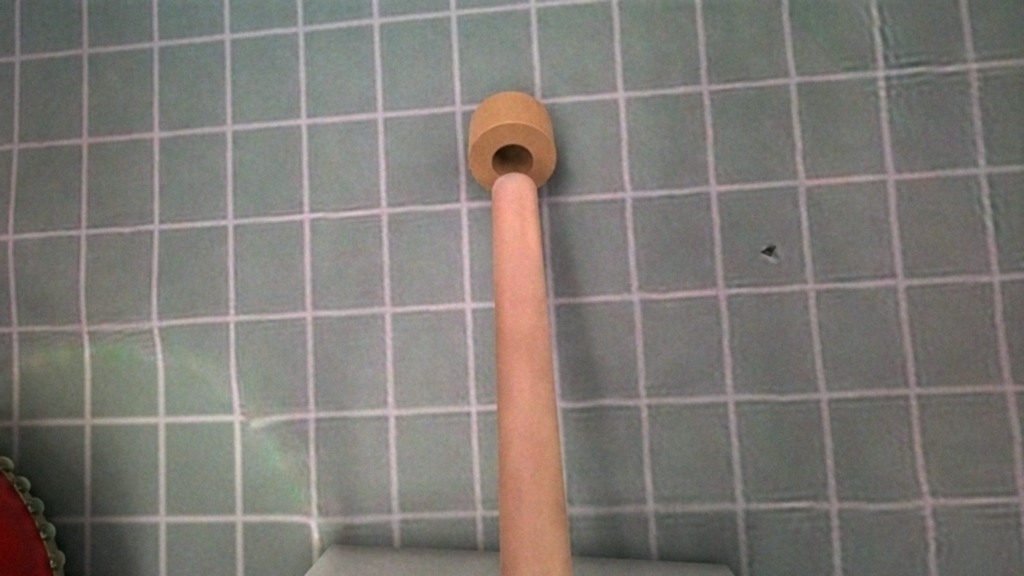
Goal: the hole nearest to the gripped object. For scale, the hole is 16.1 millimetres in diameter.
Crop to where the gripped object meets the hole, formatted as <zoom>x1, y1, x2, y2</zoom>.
<zoom>350, 70, 610, 330</zoom>
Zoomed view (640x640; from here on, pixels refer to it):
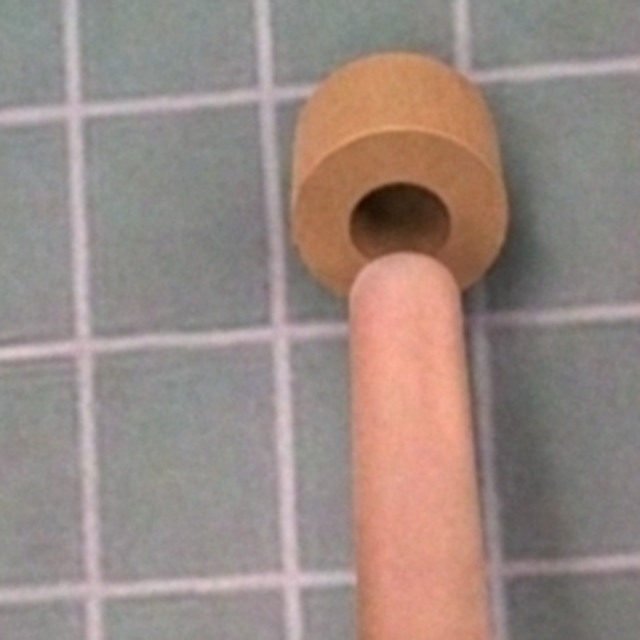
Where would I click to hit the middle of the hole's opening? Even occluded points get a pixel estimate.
(400, 227)
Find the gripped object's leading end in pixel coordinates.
(403, 280)
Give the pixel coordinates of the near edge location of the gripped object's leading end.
(401, 244)
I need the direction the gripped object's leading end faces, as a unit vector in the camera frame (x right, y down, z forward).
[-0.04, -0.86, 0.50]
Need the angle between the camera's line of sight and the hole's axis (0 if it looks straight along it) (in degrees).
36.6
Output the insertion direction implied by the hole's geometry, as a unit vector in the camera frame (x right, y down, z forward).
[-0.04, -0.80, 0.59]
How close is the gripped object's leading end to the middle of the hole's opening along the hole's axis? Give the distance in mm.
19.8 mm
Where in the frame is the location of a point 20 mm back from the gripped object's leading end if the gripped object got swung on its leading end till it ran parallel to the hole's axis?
(409, 380)
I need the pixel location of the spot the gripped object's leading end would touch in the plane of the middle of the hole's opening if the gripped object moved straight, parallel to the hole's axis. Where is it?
(397, 195)
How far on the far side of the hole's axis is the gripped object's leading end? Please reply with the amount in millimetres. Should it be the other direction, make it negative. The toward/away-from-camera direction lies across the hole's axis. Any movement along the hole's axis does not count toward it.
-5.8
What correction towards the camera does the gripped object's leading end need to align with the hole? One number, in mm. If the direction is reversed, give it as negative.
-5.8
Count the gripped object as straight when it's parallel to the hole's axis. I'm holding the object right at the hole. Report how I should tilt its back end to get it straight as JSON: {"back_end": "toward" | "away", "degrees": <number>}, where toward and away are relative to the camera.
{"back_end": "toward", "degrees": 6.2}
